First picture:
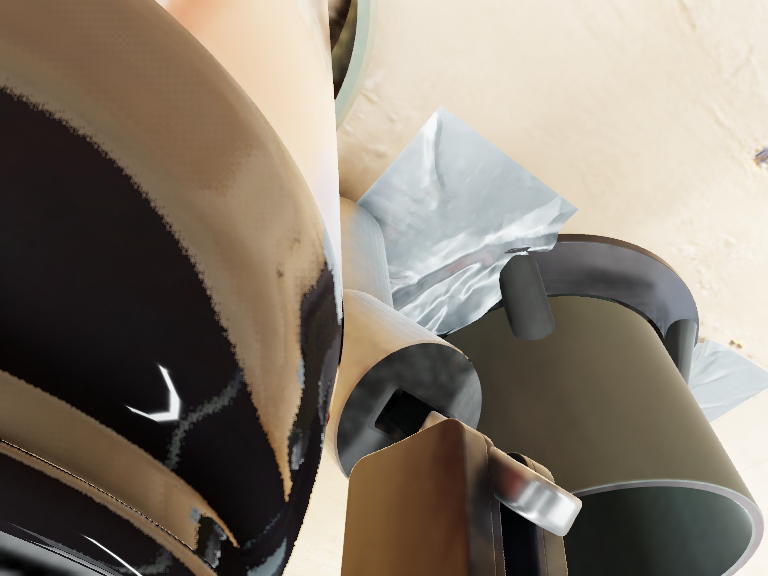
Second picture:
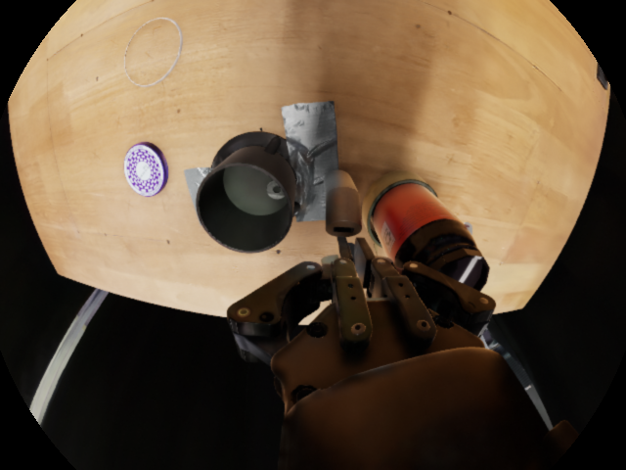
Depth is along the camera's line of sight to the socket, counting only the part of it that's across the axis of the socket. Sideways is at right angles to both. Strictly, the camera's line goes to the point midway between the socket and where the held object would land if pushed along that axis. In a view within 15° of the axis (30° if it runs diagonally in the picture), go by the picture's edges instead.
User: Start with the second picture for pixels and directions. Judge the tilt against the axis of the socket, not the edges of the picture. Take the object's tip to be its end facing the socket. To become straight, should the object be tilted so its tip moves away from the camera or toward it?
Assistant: It should be tilted so its tip moves away from the camera.
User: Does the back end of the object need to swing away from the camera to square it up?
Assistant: No
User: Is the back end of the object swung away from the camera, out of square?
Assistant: Yes
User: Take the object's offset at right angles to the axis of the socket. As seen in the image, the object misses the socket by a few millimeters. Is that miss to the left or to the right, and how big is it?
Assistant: To the right, 3.3 mm
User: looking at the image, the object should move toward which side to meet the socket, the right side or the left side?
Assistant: the left side
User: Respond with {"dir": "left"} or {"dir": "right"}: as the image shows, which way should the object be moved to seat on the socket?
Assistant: {"dir": "left"}
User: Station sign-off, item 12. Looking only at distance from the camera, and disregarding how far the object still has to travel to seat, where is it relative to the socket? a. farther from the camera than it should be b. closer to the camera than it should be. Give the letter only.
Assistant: a
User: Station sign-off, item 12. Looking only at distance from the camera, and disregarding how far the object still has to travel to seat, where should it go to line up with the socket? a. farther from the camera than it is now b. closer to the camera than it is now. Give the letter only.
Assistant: b
